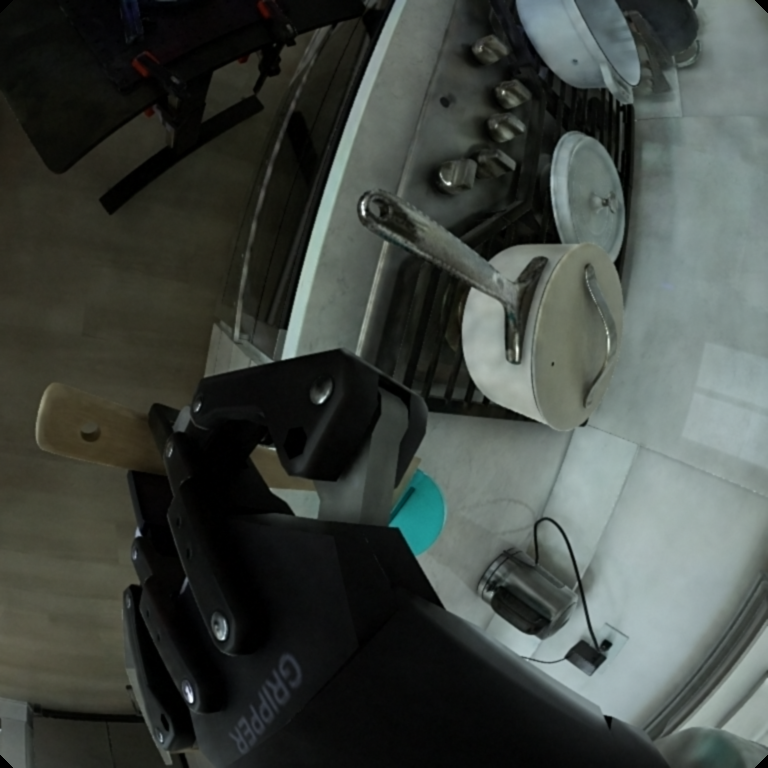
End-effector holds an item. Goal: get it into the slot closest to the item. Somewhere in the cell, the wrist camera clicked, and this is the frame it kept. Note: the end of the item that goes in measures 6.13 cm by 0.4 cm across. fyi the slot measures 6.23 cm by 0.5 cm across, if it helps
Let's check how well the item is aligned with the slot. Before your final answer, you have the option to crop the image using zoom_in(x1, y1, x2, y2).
zoom_in(210, 360, 480, 630)
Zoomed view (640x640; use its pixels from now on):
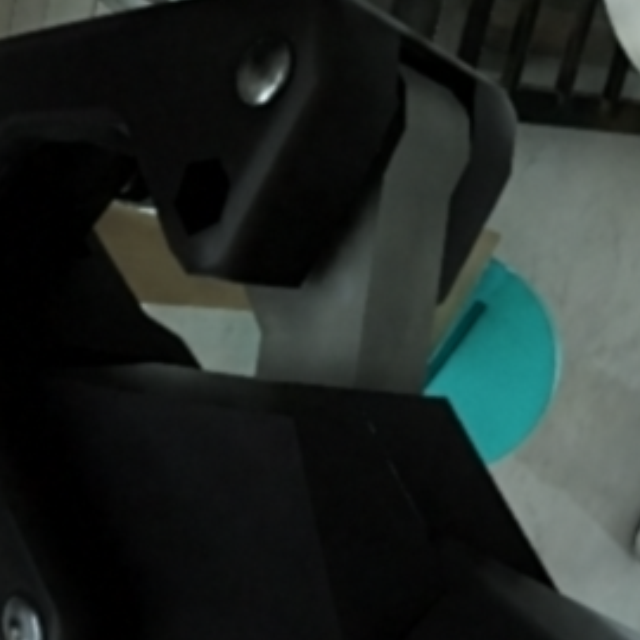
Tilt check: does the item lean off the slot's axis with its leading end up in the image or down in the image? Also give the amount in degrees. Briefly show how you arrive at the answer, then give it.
Leading end at (465, 297)
50 mm back along its center line: (407, 291)
If it were straight, that would be at (442, 294)
The difference has a component of 2.8 px up in the image
At about 2.87 px/mm, that's 2.8 / 2.87 = 1.0 mm
Its rear end leans asin(1.0 / 50) = 1° that way, so its leading end points down in the image
Answer: down, 1°
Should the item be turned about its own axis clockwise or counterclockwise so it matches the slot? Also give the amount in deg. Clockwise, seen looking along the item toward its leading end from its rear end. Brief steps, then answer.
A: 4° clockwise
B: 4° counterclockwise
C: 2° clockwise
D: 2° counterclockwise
Across its leading end, its midline runs from (432, 353) to (498, 239)
Matched to the slot, that would run from (428, 351) to (502, 242)
So it's rolled about 4° counterclockwise
Answer: A
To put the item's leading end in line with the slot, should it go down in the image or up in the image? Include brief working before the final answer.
Leading end at (465, 297), slot at (438, 361)
Gap along the axis ≈ 12.9 mm
Pushed straight in, it lands at (470, 298)
Its miss has a component of 63.2 px up in the image
Scale that way ≈ 2.39 px/mm
Offset = 63.2 / 2.39 = 26.4 mm
Answer: down
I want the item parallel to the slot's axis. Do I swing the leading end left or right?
left
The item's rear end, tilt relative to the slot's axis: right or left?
left
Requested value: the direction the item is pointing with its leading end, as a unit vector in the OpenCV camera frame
[0.46, 0.28, 0.84]
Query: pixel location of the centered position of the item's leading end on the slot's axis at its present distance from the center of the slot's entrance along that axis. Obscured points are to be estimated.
(432, 363)
